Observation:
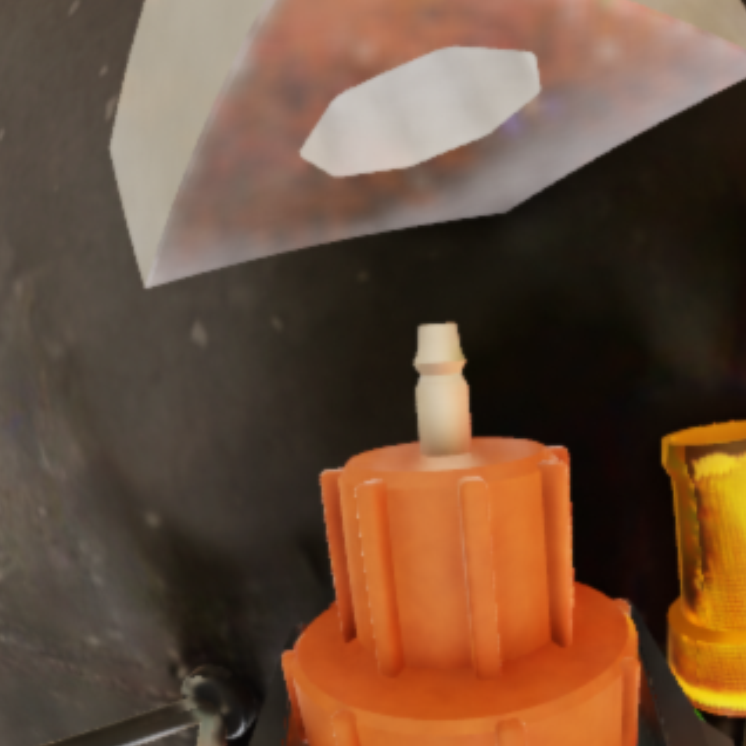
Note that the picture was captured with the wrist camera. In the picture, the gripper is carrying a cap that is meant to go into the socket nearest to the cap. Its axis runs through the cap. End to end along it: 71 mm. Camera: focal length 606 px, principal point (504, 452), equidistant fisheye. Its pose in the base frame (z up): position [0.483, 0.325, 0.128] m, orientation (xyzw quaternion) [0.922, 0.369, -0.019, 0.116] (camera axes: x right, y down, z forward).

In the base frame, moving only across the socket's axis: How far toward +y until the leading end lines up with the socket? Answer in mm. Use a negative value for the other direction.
8.9

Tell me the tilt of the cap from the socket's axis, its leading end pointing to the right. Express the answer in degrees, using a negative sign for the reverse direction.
17

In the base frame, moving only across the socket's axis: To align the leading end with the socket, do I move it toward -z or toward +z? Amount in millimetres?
-z, 1.9 mm

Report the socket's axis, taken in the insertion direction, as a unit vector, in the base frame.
[-0.90, 0.45, 0.00]

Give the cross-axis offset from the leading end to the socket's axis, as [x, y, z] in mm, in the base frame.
[4.4, 8.9, -1.9]

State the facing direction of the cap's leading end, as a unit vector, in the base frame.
[-0.73, 0.69, -0.03]

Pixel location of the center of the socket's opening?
(424, 117)

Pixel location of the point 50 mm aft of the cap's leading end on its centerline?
(460, 618)

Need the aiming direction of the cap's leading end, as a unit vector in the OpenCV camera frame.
[-0.06, -0.99, -0.16]

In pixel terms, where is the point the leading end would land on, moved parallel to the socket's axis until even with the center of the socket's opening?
(367, 138)

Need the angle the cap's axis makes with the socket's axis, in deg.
17°
